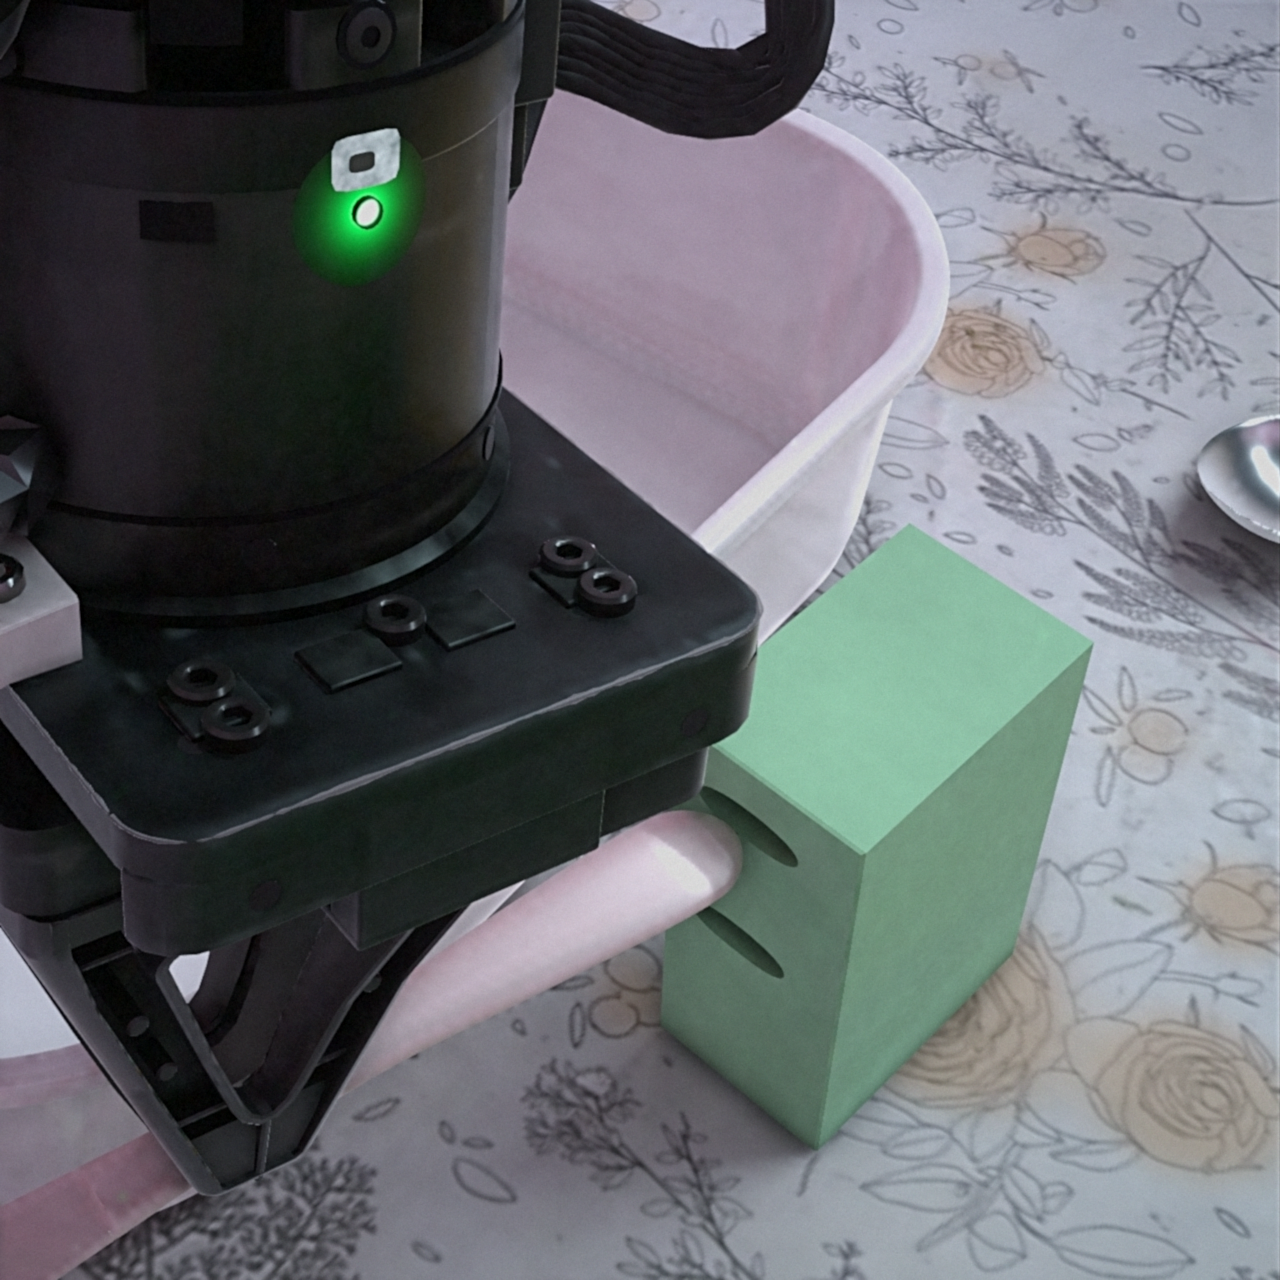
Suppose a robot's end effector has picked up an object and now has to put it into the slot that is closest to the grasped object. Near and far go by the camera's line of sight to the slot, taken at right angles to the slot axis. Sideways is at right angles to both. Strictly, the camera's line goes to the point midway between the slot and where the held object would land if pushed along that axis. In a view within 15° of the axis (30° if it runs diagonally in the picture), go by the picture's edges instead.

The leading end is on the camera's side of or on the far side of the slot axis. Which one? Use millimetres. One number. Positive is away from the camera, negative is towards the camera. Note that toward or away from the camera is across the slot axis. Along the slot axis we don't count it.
+3.4
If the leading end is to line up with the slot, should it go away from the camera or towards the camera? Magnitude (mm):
towards, 3.4 mm
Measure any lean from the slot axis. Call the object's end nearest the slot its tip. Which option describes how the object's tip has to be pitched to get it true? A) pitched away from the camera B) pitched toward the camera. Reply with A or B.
A
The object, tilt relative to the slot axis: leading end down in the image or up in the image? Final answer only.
down
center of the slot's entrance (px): [747, 825]
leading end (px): [732, 830]
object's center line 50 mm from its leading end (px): [426, 1010]
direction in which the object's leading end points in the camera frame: [0.81, -0.43, 0.40]
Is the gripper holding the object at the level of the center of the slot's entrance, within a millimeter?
yes
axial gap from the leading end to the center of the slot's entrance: 0.4 mm
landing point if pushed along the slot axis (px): [734, 828]
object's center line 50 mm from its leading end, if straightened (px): [471, 1058]
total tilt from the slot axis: 11 degrees
